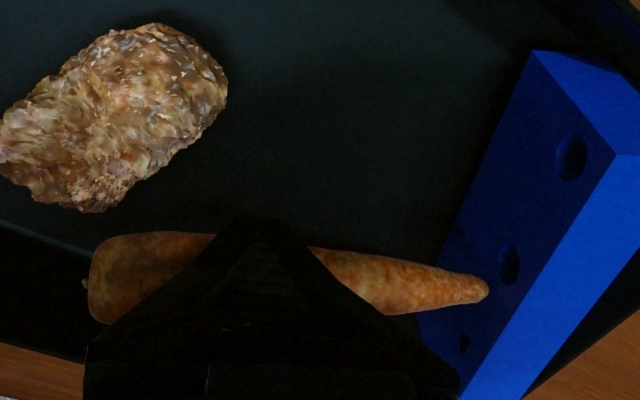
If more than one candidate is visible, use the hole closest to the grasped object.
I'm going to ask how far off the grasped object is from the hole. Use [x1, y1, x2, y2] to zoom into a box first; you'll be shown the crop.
[360, 210, 540, 390]
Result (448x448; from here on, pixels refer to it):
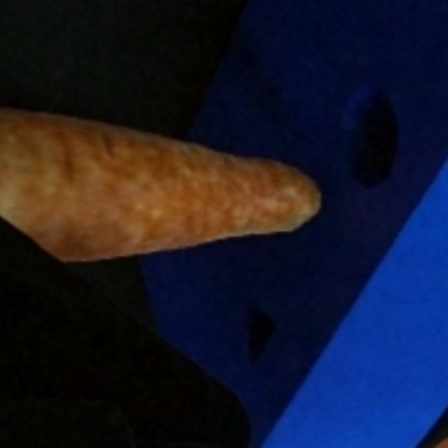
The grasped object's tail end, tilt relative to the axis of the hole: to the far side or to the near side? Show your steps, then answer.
Leading end at [318, 197]
30 mm back along its center line: [119, 193]
If it were straight, that would be at [110, 194]
The difference has a component of 8.1 px to the near side
At about 2.66 px/mm, that's 8.1 / 2.66 = 3.0 mm
Its tail end leans asin(3.0 / 30) = 6° that way, so its leading end points to the far side
Answer: Near side
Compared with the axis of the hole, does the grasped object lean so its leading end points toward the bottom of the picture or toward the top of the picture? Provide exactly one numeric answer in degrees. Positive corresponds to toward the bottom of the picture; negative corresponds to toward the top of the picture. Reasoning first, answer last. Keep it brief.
Leading end at [318, 197]
30 mm back along its center line: [119, 193]
If it were straight, that would be at [110, 194]
The difference has a component of 2.3 px toward the top of the picture
At about 7.66 px/mm, that's 2.3 / 7.66 = 0.3 mm
Its tail end leans asin(0.3 / 30) = 1° that way, so its leading end points toward the bottom of the picture
Answer: 1
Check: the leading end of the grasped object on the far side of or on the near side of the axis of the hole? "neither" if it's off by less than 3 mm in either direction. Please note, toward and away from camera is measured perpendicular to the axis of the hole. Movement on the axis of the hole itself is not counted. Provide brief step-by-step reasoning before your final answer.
Leading end at [318, 197], hole at [369, 135]
Gap along the axis ≈ 1.4 mm
Pushed straight in, it lands at [327, 198]
Its miss has a component of 42.7 px to the far side
Scale that way ≈ 3.83 px/mm
Offset = 42.7 / 3.83 = 11.1 mm
Answer: Far side
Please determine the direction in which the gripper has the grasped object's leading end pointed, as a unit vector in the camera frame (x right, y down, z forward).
[0.95, 0.07, 0.29]
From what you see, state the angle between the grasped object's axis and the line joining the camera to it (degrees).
56
